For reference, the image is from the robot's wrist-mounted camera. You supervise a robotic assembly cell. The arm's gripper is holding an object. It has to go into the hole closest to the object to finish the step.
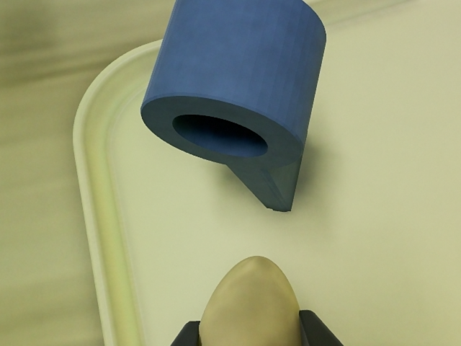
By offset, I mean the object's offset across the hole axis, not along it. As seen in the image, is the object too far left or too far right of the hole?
Too far right
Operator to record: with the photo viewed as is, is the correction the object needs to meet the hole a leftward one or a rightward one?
Leftward
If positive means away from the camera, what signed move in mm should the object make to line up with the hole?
+6.7 mm
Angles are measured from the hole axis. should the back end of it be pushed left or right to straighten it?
left
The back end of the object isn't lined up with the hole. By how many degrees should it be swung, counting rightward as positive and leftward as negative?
-8°
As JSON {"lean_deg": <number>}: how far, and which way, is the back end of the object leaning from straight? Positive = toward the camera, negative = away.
{"lean_deg": 5}
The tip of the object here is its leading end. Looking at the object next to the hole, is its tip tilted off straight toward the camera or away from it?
Its tip is tilted off away from the camera.
